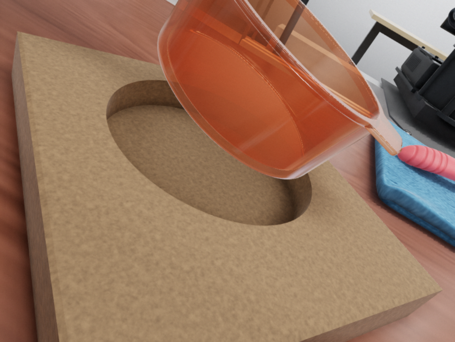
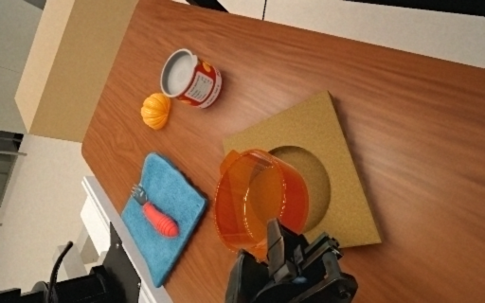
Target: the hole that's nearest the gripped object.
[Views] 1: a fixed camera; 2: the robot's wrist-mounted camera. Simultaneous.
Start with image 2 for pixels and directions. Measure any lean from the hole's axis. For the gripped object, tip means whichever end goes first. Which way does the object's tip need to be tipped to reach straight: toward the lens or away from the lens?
Away from the lens, by 13°.

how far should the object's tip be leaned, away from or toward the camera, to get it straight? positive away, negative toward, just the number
+13°

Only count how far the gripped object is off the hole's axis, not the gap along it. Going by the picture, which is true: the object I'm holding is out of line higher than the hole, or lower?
lower

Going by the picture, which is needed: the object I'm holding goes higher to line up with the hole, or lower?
higher

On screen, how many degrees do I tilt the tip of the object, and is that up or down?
10°, up

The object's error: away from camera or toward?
Away from the camera.

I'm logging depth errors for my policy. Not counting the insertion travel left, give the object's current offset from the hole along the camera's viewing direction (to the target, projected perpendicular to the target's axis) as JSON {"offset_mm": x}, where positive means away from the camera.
{"offset_mm": 7.0}

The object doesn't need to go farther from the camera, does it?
No, it doesn't.
